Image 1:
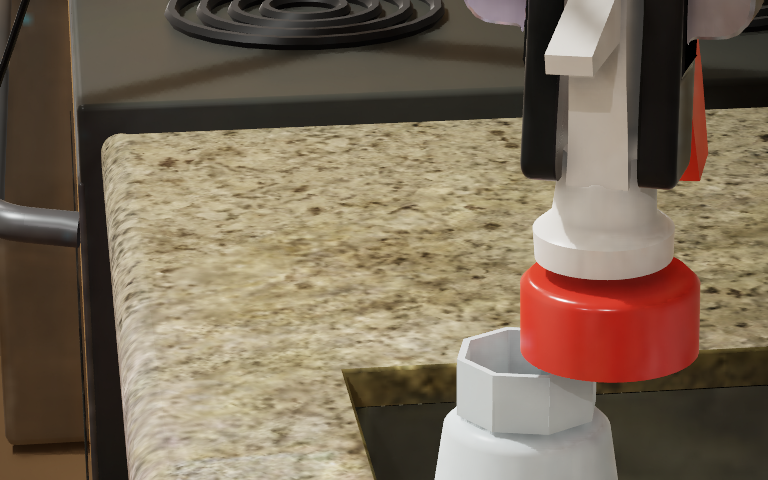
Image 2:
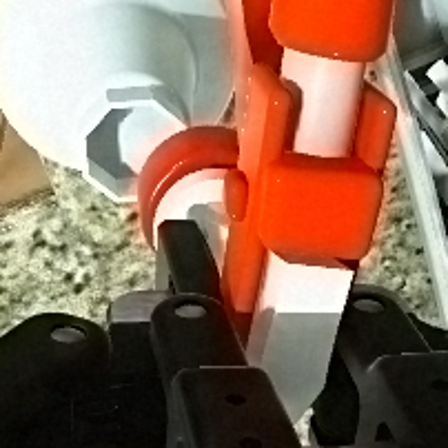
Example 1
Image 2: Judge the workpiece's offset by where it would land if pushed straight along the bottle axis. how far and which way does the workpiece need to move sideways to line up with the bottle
13.8 mm left

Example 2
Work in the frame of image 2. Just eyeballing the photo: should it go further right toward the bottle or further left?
It should go further left.

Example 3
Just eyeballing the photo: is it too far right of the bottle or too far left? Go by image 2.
It's too far right.

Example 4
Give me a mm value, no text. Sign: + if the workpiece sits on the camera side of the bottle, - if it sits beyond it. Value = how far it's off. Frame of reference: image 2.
-12.3
